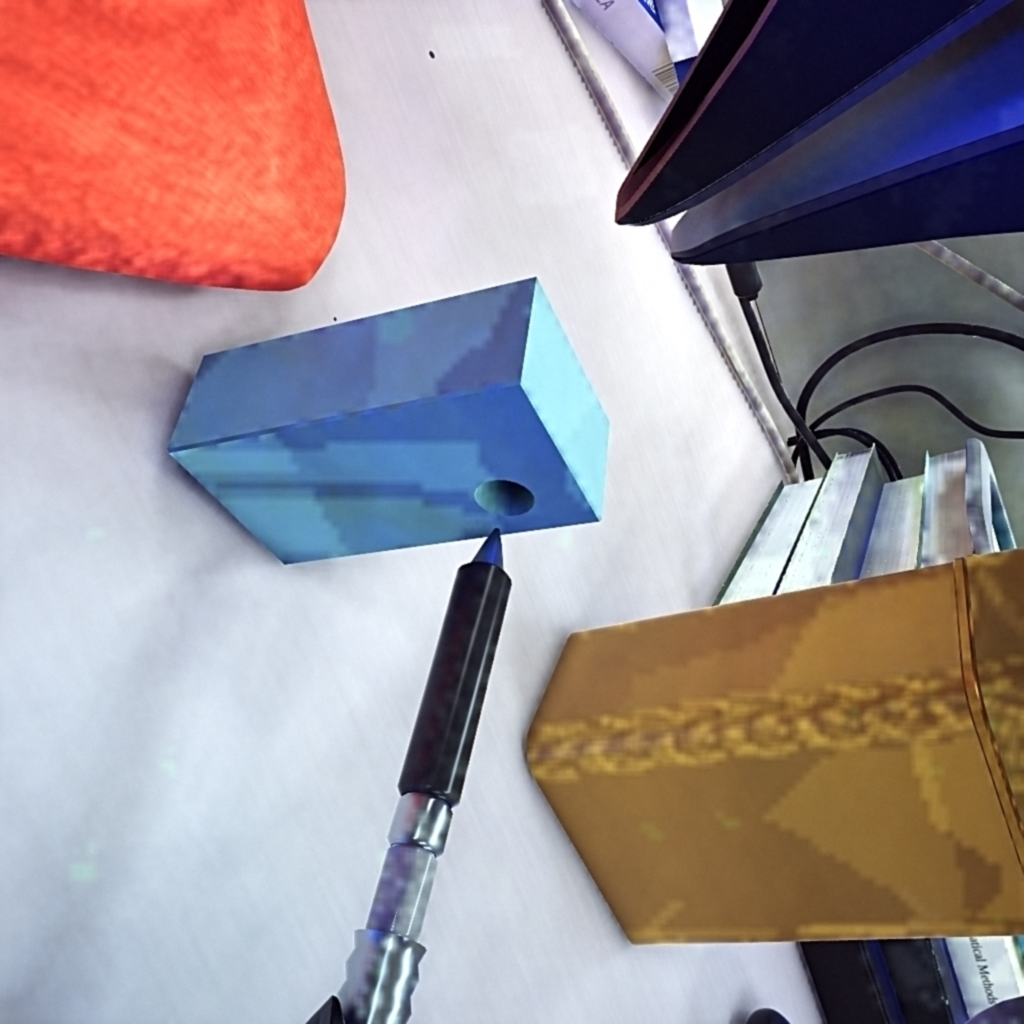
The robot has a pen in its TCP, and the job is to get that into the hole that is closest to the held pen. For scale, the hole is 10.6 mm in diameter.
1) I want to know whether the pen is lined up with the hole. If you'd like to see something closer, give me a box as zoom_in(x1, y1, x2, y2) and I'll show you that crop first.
zoom_in(380, 440, 640, 700)
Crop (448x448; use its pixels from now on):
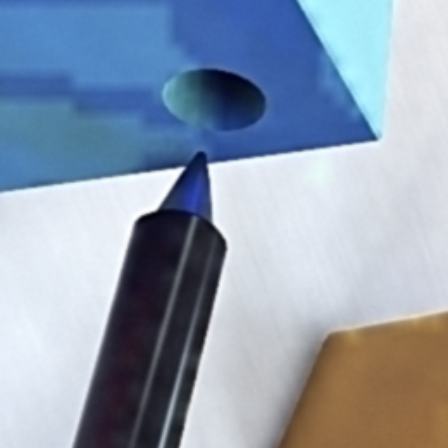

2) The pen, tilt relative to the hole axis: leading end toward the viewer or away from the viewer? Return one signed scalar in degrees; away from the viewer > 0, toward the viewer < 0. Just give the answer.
0

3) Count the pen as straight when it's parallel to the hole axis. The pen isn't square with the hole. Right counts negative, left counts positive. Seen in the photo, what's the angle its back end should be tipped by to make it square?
-5°

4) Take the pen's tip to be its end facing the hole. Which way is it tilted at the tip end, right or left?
right

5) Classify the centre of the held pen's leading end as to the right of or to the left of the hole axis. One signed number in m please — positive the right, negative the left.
-0.0005

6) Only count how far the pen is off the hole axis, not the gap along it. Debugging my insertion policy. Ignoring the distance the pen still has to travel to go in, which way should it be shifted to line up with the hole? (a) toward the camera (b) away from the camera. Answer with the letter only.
a

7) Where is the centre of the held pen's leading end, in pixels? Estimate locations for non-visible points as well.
[201, 154]

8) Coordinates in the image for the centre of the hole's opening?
[214, 100]

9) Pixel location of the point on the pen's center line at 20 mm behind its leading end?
[159, 316]

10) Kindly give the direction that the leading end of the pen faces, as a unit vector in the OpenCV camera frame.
[0.20, -0.80, 0.57]

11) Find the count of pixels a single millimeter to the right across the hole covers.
9.8

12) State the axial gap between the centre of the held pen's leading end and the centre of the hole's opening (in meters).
0.0008

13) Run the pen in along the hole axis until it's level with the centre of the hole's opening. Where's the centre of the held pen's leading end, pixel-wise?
[202, 148]

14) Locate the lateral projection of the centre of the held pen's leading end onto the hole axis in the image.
[213, 106]
